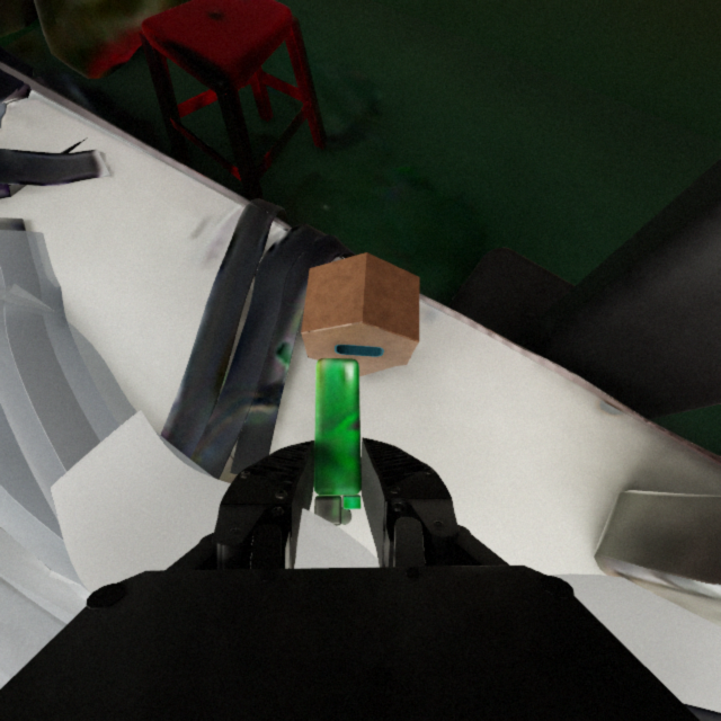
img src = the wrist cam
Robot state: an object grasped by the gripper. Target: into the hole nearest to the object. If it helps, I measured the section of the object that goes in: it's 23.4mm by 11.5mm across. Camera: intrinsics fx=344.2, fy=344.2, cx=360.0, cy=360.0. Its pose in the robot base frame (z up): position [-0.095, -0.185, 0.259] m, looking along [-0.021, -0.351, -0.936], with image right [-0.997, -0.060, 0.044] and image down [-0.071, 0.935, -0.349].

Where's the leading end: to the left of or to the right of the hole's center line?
left
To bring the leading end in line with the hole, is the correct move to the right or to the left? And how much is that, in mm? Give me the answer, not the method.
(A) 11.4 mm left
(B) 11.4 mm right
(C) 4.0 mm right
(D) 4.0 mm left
B
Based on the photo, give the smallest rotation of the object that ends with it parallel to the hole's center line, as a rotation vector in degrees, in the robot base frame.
[4, 0, -4]
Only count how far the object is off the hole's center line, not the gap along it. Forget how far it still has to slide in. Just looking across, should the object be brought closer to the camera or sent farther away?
farther away
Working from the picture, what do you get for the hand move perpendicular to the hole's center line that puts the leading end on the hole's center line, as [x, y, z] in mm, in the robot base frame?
[-11.3, 0.0, -8.8]
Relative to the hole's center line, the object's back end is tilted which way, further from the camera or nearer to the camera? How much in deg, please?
further, 4°
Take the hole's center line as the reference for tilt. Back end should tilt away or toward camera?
toward
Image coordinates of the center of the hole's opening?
[359, 350]
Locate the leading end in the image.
[337, 359]
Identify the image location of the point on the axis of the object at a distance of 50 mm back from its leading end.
[336, 455]
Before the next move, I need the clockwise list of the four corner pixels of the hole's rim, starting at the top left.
[336, 344], [382, 347], [380, 356], [336, 353]
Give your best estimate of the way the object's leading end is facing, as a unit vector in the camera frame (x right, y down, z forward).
[0.00, -0.96, 0.28]
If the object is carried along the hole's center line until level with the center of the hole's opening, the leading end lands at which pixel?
[339, 343]
